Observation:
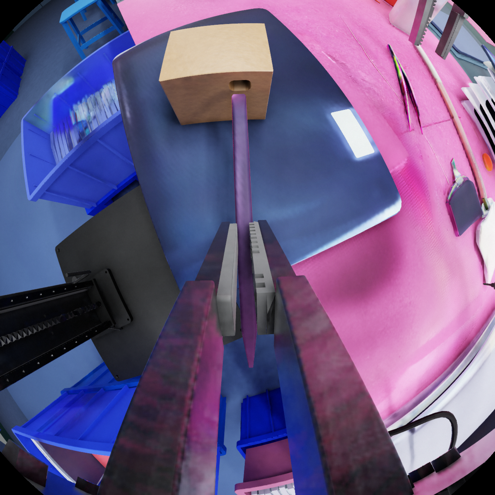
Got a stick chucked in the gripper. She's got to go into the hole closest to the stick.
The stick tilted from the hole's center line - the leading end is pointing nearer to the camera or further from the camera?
Nearer

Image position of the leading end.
(238, 94)

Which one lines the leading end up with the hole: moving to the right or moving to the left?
Right

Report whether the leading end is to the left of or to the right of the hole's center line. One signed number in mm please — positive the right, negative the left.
-0.9

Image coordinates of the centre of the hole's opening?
(240, 85)

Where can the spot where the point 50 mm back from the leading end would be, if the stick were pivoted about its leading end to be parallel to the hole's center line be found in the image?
(242, 182)

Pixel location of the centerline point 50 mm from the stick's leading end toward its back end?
(242, 183)

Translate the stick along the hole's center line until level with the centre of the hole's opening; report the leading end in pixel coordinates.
(238, 83)

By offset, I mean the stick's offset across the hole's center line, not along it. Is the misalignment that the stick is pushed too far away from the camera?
No

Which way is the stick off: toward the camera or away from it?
Toward the camera, 1.8 mm.

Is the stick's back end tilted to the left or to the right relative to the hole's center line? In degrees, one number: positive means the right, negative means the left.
-0.3

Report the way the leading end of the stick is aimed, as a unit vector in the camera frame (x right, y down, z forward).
[-0.05, -1.00, -0.02]
